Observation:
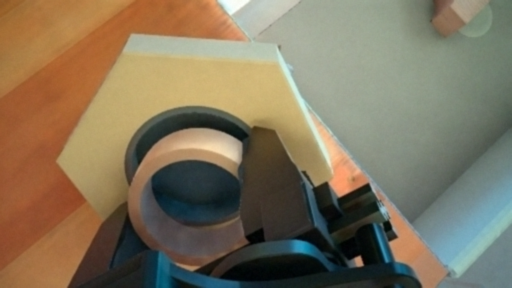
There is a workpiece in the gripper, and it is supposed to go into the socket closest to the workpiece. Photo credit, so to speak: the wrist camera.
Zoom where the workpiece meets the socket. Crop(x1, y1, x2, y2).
crop(70, 18, 340, 288)
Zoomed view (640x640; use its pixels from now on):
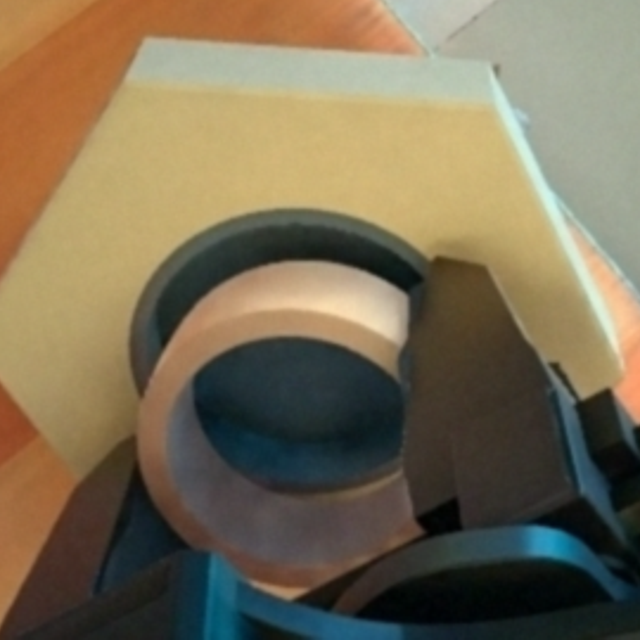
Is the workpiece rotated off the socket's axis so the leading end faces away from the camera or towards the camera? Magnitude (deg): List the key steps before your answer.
Leading end at [314, 397]
10 mm back along its center line: [303, 435]
If it were straight, that would be at [309, 443]
The difference has a component of 6.7 px towards the camera
At about 6.33 px/mm, that's 6.7 / 6.33 = 1.1 mm
Its rear end leans asin(1.1 / 10) = 6° that way, so its leading end points away from the camera
=> 6° away
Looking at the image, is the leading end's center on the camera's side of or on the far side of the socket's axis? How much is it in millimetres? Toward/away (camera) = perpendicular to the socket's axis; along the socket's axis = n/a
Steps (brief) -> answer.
Leading end at [314, 397], socket at [301, 360]
Gap along the axis ≈ 5.2 mm
Pushed straight in, it lands at [316, 375]
Its miss has a component of 13.7 px away from the camera
Scale that way ≈ 6.08 px/mm
Offset = 13.7 / 6.08 = 2.3 mm
=> 2.3 mm to the far side
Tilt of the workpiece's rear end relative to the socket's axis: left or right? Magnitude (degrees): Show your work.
Leading end at [314, 397]
10 mm back along its center line: [303, 435]
If it were straight, that would be at [309, 443]
The difference has a component of 7.0 px left
At about 7.93 px/mm, that's 7.0 / 7.93 = 0.9 mm
Its rear end leans asin(0.9 / 10) = 5° that way, so its leading end points right
=> 5° left
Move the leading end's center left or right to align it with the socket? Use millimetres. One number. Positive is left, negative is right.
+2.1
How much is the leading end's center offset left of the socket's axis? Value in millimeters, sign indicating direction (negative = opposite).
-2.1
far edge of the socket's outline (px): [289, 481]
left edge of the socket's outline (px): [145, 345]
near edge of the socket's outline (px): [315, 224]
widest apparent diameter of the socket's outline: 310 px
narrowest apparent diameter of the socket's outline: 257 px
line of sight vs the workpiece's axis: 30°
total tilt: 8°
